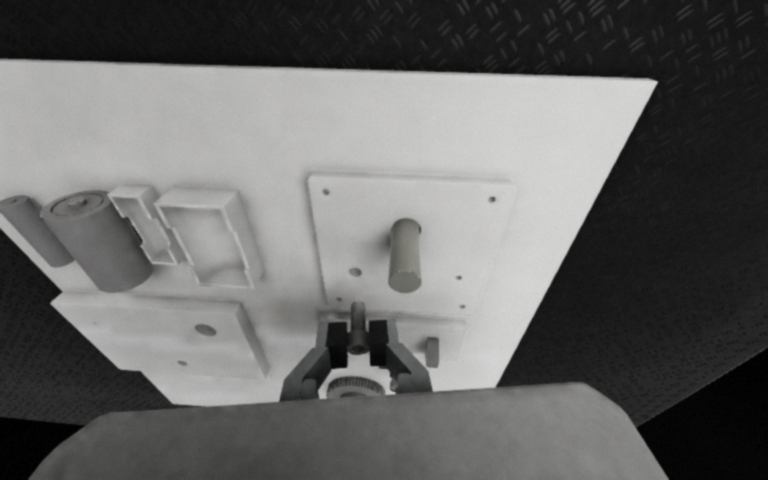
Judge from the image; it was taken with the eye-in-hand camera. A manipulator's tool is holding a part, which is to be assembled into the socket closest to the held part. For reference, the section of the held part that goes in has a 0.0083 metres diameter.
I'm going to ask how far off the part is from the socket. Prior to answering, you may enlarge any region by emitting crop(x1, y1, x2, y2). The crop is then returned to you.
crop(310, 240, 430, 360)
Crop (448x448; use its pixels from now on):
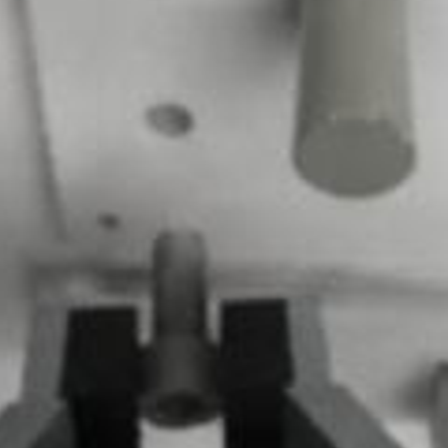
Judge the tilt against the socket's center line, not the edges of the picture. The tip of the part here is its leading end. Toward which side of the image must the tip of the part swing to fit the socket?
Right
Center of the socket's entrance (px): (169, 121)
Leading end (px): (179, 243)
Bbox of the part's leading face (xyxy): [153, 226, 206, 259]
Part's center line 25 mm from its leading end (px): (180, 386)
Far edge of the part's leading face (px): (176, 259)
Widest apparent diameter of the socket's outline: 46 px
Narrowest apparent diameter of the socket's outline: 33 px
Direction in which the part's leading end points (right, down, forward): [-0.07, -0.66, 0.75]
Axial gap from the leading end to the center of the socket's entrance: 28.9 mm
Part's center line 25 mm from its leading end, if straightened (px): (156, 382)
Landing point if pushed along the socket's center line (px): (200, 115)
